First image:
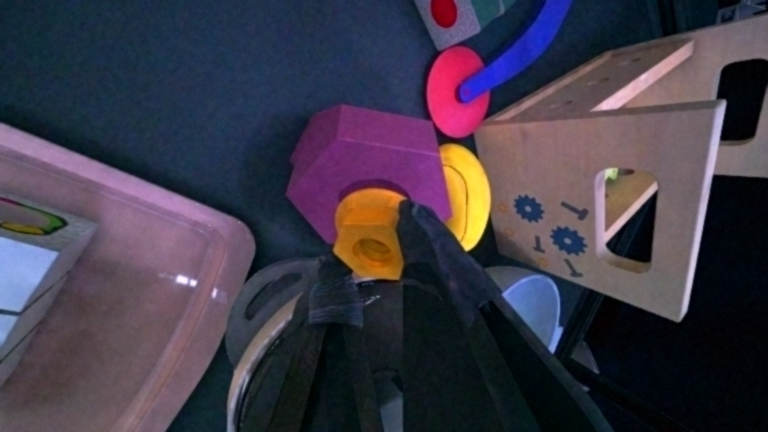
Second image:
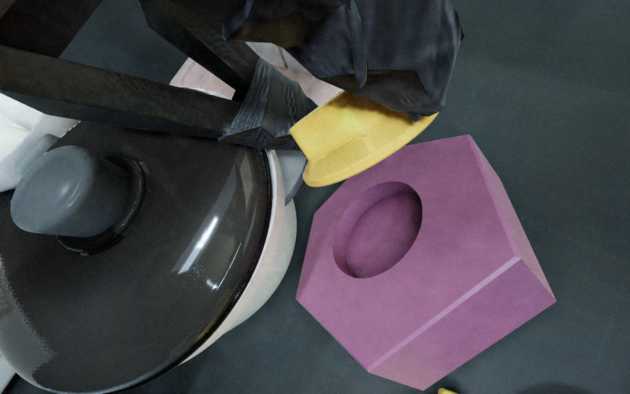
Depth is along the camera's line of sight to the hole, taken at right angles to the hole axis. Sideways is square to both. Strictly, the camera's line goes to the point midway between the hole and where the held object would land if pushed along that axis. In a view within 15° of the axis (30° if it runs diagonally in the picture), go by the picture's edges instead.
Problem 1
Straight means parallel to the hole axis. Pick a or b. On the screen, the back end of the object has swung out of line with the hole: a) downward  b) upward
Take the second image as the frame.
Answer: b
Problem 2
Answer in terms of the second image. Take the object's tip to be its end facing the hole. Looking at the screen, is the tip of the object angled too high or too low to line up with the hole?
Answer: Too low
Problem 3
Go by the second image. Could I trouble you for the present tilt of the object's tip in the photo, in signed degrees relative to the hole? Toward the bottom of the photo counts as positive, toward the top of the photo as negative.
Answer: +15°
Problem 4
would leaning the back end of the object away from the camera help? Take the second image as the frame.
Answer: no
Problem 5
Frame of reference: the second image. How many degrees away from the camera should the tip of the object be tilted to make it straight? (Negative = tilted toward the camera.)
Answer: 10°
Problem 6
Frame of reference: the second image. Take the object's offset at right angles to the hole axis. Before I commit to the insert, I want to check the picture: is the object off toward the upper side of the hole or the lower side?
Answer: It's off toward the upper side in the picture.
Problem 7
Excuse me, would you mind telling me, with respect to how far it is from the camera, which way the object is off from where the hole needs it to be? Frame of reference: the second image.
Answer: Too near the camera
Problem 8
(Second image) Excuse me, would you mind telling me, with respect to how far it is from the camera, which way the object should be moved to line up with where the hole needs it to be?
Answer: Farther from the camera
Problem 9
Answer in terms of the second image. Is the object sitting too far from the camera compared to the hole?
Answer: No
